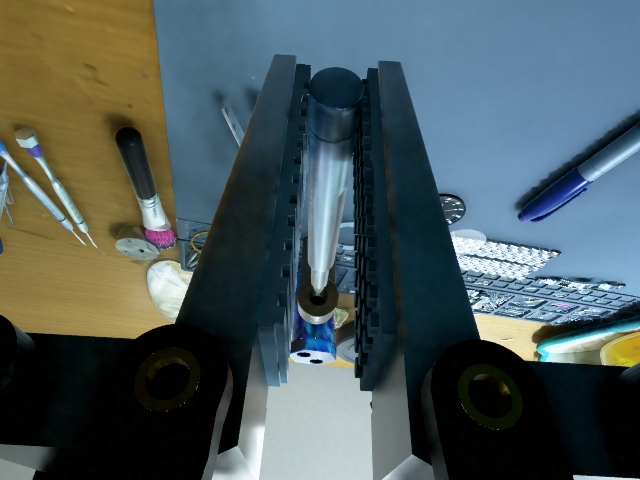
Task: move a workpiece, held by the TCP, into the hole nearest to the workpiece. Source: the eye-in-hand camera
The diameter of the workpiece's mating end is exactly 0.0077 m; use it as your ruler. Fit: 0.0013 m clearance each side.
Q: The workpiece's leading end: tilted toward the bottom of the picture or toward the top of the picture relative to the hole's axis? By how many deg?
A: 4° down
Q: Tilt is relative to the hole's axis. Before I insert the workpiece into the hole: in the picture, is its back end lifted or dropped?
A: Lifted
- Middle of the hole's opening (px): (318, 295)
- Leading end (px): (318, 292)
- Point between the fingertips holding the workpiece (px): (333, 115)
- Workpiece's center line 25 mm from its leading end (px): (319, 276)
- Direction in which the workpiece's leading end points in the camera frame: [-0.03, 0.40, 0.91]
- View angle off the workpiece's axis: 17°
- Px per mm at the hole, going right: 1.8
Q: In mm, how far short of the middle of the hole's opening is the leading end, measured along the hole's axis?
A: Hard to tell when looking along the axis: probably 7 to 31 mm. A side view would help.
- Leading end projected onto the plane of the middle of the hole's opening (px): (316, 298)
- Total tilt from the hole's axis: 4°
